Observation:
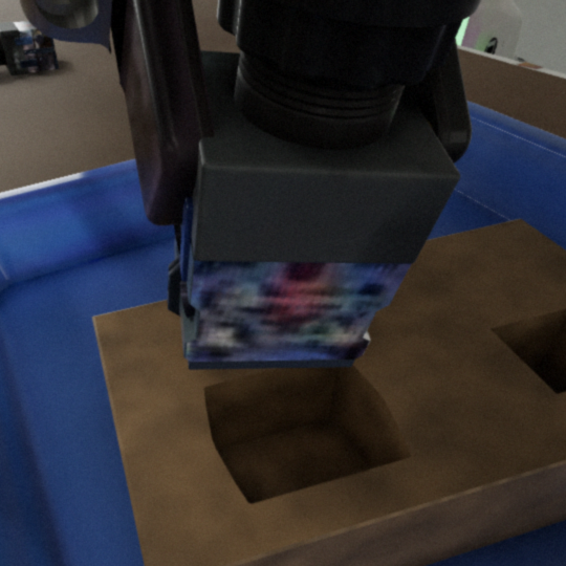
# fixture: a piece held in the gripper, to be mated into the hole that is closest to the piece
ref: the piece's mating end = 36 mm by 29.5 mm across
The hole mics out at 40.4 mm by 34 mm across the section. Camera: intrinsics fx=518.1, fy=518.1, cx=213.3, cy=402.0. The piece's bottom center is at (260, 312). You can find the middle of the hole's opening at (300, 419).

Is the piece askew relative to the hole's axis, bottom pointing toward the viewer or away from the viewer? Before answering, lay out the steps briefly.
If it were straight, the piece would be seen about 52° from end-on
It's seen about 46° from end-on
Its upper end leans 52 - 46 = 6° toward the viewer, so its bottom points away from the viewer
Answer: Away
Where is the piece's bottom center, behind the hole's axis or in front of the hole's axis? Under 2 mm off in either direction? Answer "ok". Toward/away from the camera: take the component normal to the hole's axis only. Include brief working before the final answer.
Bottom at (260, 312), hole at (300, 419)
Gap along the axis ≈ 26.7 mm
Pushed straight in, it lands at (260, 403)
Its miss has a component of 13.9 px away from the viewer
Scale that way ≈ 3.32 px/mm
Offset = 13.9 / 3.32 = 4.2 mm
Answer: Behind
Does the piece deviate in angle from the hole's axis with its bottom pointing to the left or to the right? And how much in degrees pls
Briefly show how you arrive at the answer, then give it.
Bottom at (260, 312)
30 mm back along its center line: (296, 167)
If it were straight, that would be at (260, 153)
The difference has a component of 37.3 px to the right
At about 6.79 px/mm, that's 37.3 / 6.79 = 5.5 mm
Its upper end leans asin(5.5 / 30) = 11° that way, so its bottom points to the left
Answer: 11° left
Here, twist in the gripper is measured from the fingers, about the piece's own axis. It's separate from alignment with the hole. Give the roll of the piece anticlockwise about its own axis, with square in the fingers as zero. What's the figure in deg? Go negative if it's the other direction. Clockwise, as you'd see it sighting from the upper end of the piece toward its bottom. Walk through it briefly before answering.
Across its bottom, its midline runs from (170, 312) to (345, 311)
Square in the fingers, that would run from (172, 324) to (340, 300)
So it's rolled about 10° clockwise
Answer: -10
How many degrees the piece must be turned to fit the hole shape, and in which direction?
10° counterclockwise
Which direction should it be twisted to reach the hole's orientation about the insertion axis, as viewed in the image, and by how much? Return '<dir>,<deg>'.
counterclockwise,10
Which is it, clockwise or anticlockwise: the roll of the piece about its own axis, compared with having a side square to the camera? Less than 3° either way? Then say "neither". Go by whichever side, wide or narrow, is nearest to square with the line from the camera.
Anticlockwise
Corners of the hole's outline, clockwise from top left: (193, 389), (349, 350), (422, 453), (237, 507)
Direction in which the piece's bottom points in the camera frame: [-0.10, 0.56, 0.82]
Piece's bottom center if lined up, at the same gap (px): (308, 327)
